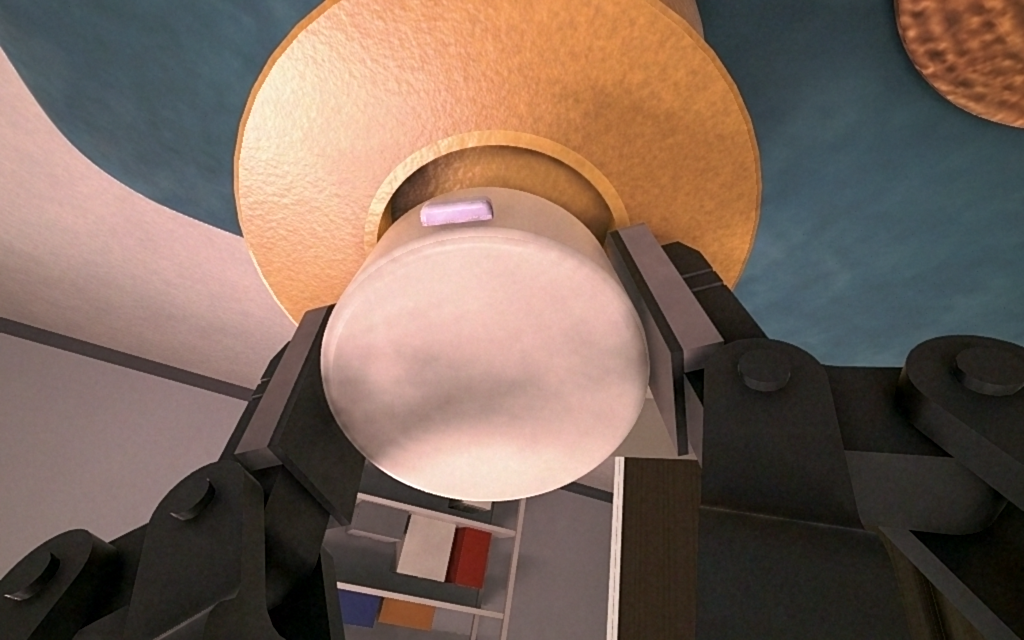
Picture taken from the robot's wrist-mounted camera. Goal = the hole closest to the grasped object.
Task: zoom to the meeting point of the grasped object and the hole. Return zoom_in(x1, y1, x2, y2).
zoom_in(220, 0, 770, 550)
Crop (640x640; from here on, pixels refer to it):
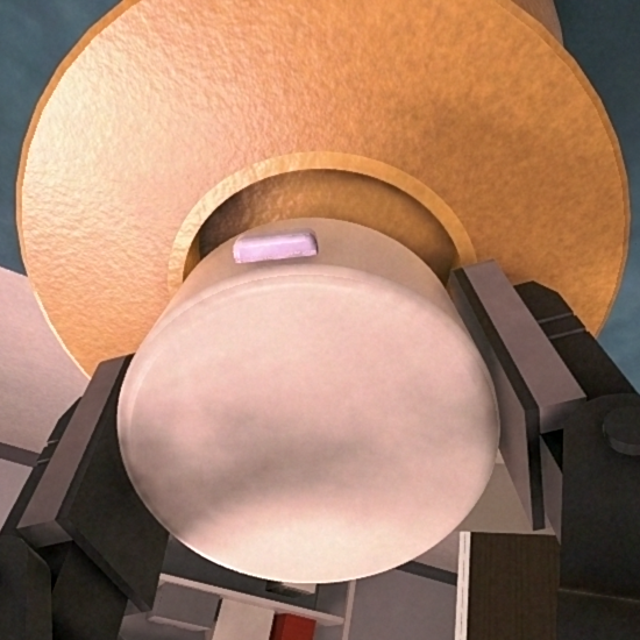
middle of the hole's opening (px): [324, 306]
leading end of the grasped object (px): [314, 366]
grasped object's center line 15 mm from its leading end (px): [312, 411]
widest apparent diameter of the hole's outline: 283 px
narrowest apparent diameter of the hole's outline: 234 px
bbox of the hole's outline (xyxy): [182, 168, 464, 404]
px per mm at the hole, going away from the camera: 4.1
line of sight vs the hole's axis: 35°
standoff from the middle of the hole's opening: 14.3 mm
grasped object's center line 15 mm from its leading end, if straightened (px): [310, 427]
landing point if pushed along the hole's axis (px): [317, 320]
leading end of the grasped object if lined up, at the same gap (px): [321, 353]
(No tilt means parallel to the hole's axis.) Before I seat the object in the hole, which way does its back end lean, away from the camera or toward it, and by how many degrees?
Toward the camera, by 13 degrees.
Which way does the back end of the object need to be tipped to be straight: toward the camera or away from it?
The back end needs to be tipped away from the camera.
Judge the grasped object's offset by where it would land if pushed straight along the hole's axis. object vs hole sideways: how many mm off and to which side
1.2 mm, left
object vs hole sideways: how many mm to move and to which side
1.2 mm, right
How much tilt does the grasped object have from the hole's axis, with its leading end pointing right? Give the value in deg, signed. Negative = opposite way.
-1
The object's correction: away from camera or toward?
Toward the camera.
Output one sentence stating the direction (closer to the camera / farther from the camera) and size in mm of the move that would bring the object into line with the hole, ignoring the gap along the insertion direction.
Move it 3.4 mm closer to the camera.
